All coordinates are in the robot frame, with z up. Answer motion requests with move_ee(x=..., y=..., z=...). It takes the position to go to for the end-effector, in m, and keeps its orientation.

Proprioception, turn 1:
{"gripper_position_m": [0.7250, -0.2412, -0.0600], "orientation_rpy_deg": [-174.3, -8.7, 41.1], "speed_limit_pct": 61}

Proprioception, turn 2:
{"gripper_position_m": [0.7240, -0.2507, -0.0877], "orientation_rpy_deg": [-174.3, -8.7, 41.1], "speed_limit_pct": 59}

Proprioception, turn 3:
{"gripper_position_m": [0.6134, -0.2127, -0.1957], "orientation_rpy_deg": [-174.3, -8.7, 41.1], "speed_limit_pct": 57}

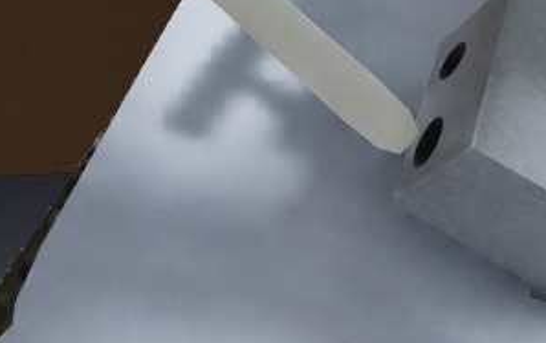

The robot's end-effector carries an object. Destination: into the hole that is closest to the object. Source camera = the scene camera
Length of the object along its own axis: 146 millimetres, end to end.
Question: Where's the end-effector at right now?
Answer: [0.6134, -0.2127, -0.1957]
